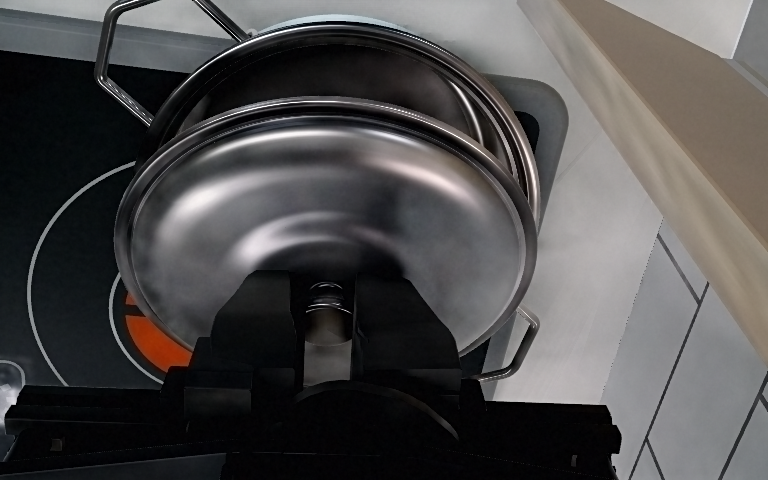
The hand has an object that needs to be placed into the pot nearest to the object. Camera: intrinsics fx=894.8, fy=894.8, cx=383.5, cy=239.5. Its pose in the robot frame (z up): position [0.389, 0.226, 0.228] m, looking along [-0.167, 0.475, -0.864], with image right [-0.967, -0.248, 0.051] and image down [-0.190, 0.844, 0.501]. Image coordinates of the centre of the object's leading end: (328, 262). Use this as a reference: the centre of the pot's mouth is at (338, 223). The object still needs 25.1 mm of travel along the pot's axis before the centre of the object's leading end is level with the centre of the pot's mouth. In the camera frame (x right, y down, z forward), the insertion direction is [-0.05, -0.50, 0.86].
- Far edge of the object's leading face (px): (330, 383)
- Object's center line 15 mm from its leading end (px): (326, 316)
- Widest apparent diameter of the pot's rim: 382 px
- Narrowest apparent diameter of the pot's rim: 334 px
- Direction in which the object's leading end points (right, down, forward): [-0.02, -0.72, 0.70]
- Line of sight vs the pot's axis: 29.0 degrees
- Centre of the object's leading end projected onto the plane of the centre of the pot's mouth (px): (328, 208)

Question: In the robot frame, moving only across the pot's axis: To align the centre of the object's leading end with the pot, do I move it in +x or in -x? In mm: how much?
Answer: -x, 3 mm

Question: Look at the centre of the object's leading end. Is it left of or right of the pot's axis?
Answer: Left

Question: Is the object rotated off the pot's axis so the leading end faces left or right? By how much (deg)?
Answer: Right, 1.3 degrees

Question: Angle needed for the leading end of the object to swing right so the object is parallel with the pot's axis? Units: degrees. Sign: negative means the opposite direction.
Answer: -1.3

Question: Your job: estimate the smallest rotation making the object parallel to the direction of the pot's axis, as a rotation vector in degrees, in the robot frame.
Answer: [16, 2, 0]

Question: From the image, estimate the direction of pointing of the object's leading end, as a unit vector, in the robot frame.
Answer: [0.04, -0.27, -0.96]

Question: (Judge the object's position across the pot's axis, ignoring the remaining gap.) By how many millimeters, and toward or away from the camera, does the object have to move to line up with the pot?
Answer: 4 mm away from the camera.

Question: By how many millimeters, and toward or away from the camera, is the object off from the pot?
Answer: 4 mm toward the camera.

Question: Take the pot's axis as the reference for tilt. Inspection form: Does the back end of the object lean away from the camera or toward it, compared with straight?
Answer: The back end leans 15.8° away from the camera.

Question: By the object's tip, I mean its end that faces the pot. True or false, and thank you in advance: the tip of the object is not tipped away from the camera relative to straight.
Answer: True
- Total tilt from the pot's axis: 15.9 degrees
